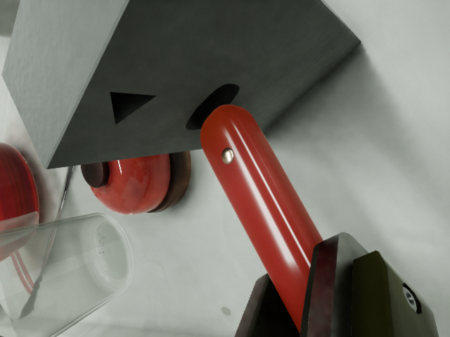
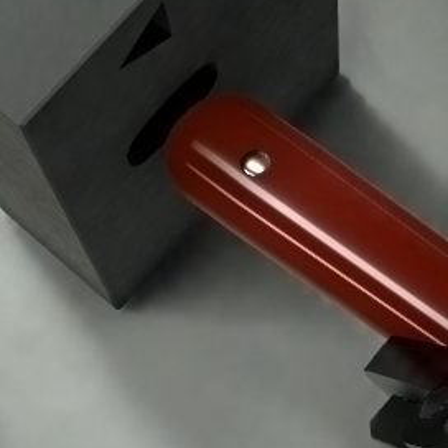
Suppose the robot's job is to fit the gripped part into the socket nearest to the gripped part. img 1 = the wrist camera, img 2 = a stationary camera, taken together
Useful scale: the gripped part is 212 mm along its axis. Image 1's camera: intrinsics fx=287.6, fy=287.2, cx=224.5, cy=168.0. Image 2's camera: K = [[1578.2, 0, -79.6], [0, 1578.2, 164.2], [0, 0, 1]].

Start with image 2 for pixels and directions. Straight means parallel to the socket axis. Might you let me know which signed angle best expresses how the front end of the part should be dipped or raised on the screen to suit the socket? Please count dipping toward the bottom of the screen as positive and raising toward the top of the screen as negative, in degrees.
-2°
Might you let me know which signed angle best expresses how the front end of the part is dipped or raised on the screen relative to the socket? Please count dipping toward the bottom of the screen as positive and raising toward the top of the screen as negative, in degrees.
+2°
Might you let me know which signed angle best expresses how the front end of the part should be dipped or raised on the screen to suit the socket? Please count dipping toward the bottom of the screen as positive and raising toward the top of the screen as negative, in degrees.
-2°
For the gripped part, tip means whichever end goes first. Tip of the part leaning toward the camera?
No
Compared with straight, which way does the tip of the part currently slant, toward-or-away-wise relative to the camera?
Away from the camera
